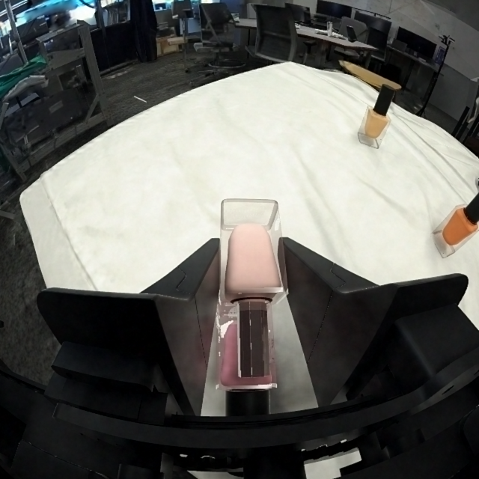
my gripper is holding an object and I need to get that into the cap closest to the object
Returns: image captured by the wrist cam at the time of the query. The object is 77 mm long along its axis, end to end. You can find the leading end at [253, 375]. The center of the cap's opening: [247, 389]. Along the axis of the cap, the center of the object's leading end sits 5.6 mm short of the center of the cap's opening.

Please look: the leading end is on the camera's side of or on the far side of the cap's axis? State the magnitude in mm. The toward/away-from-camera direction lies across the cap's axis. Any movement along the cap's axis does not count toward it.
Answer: Unclear from this view: probably between 5.0 mm to the camera's side and 25.0 mm to the far side. I'd look again from closer, or from another side.
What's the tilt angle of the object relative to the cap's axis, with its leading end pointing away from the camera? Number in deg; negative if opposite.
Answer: 7
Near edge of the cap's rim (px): [247, 390]
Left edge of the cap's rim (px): [228, 389]
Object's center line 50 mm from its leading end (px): [250, 262]
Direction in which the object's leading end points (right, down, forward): [0.02, 0.90, -0.44]
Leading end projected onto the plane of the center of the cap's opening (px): [254, 389]
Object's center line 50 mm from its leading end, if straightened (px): [250, 267]
